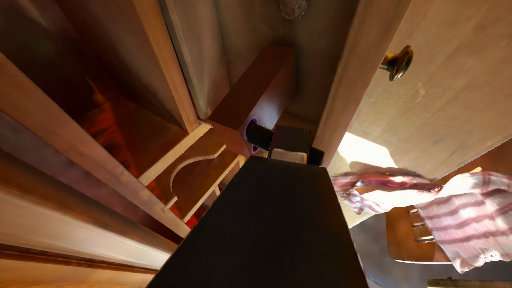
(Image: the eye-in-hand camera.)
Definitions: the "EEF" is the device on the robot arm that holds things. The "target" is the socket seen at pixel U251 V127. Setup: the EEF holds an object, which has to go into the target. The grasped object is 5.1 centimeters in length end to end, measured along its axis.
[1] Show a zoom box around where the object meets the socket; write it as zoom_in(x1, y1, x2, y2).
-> zoom_in(210, 50, 350, 190)
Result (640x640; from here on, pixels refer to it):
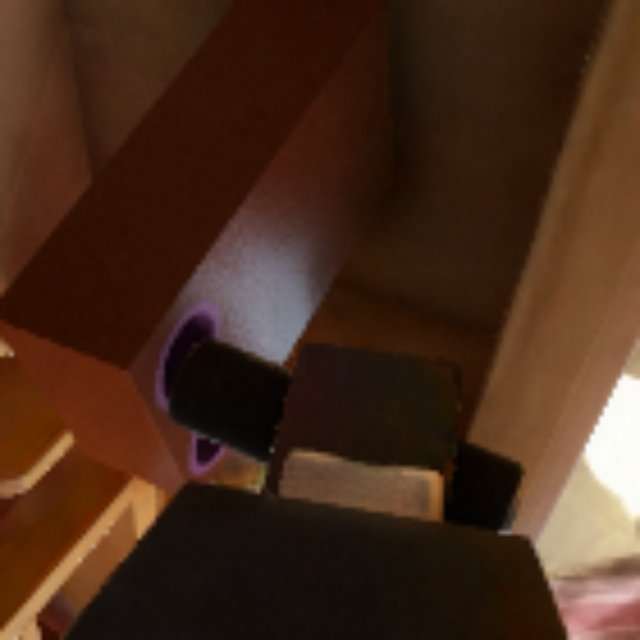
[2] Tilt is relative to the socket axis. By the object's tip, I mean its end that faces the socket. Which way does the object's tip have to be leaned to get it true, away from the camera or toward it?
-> Away
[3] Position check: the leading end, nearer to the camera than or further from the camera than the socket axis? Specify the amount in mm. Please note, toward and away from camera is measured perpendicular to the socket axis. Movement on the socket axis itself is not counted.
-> 8.3 mm nearer
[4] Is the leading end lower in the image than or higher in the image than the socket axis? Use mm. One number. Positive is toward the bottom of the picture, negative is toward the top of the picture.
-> +3.3
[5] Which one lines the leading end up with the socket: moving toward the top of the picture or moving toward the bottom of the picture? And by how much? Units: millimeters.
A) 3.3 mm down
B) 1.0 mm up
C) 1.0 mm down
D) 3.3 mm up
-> D
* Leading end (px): (188, 378)
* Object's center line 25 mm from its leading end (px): (339, 438)
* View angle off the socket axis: 62°
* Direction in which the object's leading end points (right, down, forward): [-0.87, -0.36, 0.34]
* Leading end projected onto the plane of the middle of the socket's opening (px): (158, 366)
